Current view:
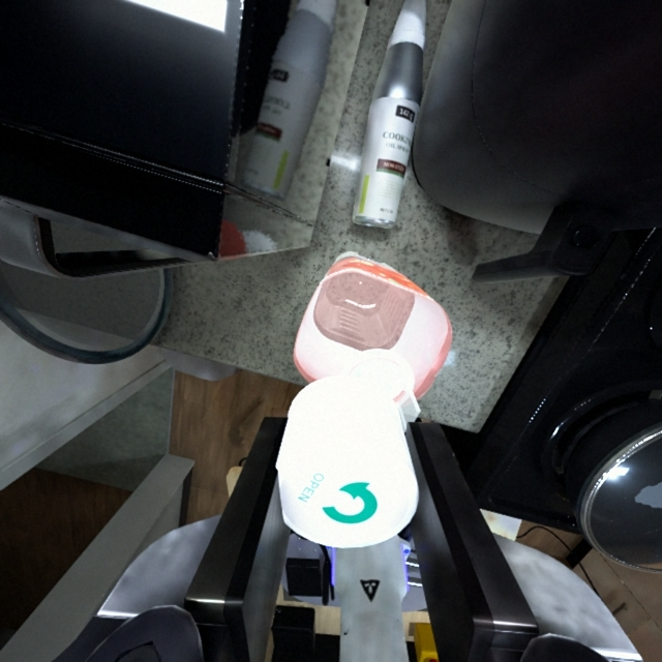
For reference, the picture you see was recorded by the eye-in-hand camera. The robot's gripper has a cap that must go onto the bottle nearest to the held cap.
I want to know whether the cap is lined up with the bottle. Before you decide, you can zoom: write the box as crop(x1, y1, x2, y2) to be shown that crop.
crop(230, 230, 480, 480)
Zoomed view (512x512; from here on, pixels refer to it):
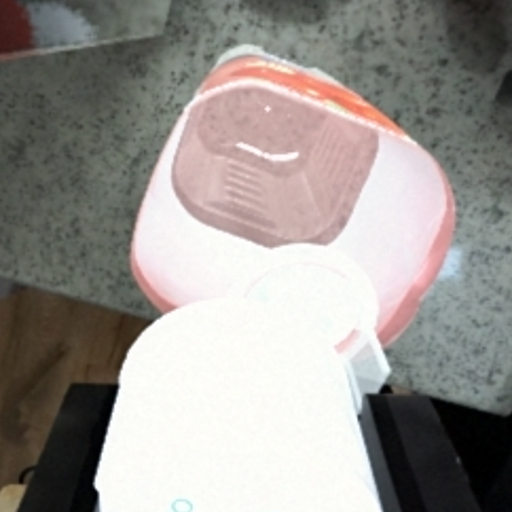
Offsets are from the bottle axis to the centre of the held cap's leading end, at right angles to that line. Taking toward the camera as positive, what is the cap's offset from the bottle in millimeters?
13.5 mm
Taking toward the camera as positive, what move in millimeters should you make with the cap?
-13.5 mm
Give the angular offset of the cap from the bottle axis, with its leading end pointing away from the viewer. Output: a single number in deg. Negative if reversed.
0
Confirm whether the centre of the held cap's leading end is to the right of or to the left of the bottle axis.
Left
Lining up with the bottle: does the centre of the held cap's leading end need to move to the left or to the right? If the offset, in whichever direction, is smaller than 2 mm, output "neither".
Right
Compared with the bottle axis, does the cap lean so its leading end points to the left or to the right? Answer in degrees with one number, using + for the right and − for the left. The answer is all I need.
0
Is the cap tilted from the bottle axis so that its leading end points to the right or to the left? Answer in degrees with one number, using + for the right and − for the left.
0
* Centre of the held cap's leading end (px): (232, 395)
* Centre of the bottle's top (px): (319, 370)
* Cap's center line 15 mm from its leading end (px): (231, 486)
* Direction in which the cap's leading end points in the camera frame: [0.06, -0.33, 0.94]
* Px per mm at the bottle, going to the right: 5.6
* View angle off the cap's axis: 39 degrees
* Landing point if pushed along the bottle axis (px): (235, 312)
